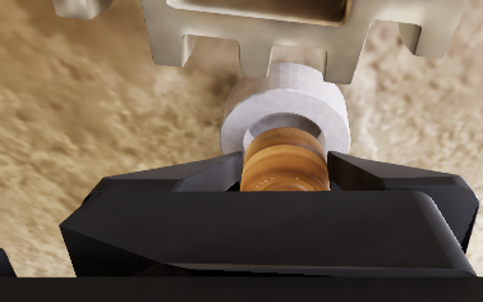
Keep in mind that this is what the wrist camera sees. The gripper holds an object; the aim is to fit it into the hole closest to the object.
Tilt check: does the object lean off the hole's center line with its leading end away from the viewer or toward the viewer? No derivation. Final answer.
away

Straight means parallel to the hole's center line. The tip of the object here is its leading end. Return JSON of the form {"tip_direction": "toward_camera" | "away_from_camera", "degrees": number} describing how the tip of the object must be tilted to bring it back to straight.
{"tip_direction": "toward_camera", "degrees": 5}

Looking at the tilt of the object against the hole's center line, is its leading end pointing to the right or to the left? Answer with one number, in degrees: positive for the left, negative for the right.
1
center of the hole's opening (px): (284, 146)
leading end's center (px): (285, 159)
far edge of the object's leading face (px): (284, 188)
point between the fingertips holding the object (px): (285, 166)
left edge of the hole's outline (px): (243, 144)
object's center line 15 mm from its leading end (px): (285, 183)
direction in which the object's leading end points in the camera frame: [0.00, -0.66, 0.76]
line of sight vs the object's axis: 38°
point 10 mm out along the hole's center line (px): (284, 162)
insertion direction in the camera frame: [0.02, -0.72, 0.70]
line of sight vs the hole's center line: 41°
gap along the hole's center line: 0.59 cm
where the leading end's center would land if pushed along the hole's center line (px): (285, 149)
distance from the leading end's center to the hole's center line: 0.20 cm
